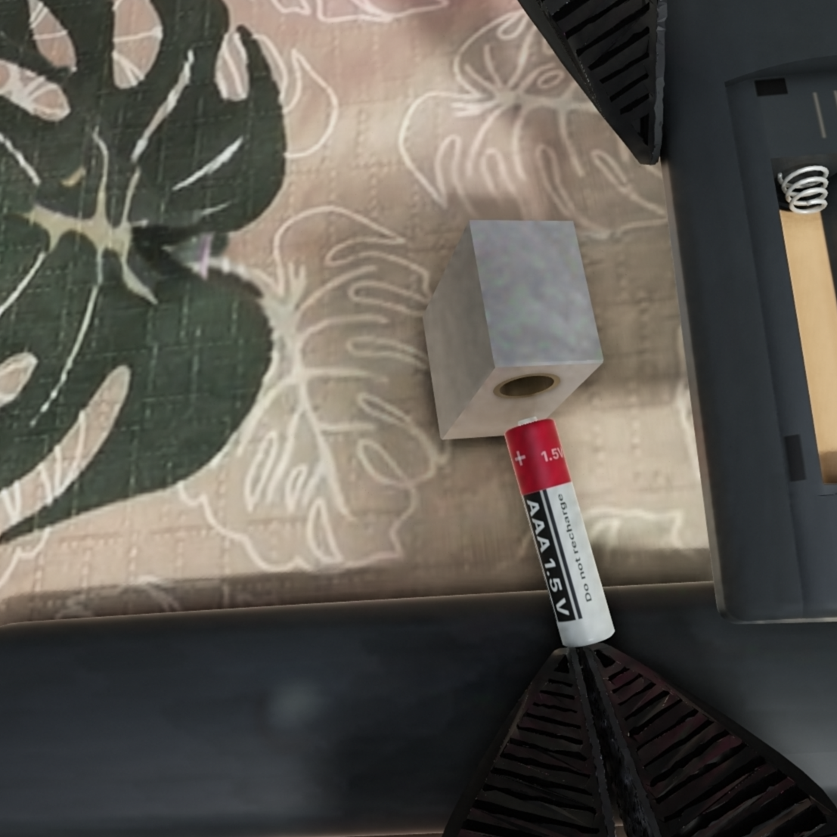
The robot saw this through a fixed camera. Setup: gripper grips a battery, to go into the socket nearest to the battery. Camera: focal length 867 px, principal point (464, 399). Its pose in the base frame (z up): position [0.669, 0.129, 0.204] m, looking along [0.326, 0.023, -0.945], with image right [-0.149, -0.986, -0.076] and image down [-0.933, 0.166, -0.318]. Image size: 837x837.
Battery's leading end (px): (526, 419)
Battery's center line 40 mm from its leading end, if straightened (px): (564, 624)

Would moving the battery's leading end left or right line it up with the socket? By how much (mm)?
Right, 1.2 mm

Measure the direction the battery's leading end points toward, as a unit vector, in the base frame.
[0.97, 0.10, 0.22]

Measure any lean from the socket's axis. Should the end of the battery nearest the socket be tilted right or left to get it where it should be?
right

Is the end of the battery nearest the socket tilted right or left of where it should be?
left

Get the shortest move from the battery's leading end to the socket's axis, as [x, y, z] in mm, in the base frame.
[0.0, -1.3, -3.6]

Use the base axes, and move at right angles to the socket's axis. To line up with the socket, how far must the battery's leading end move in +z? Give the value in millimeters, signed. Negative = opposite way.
-3.6
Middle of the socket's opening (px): (526, 386)

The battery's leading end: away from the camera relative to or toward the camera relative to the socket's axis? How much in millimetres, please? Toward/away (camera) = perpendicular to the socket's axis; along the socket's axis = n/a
Toward, 3.6 mm

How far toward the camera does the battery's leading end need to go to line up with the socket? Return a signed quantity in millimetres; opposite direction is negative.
-3.6
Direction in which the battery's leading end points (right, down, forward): [-0.26, -0.96, 0.11]
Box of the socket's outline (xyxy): [499, 375, 554, 396]
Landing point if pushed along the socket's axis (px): (520, 381)
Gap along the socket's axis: 8.1 mm

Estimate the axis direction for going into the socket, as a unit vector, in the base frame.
[1.00, 0.00, 0.00]

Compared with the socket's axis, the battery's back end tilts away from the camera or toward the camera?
Away
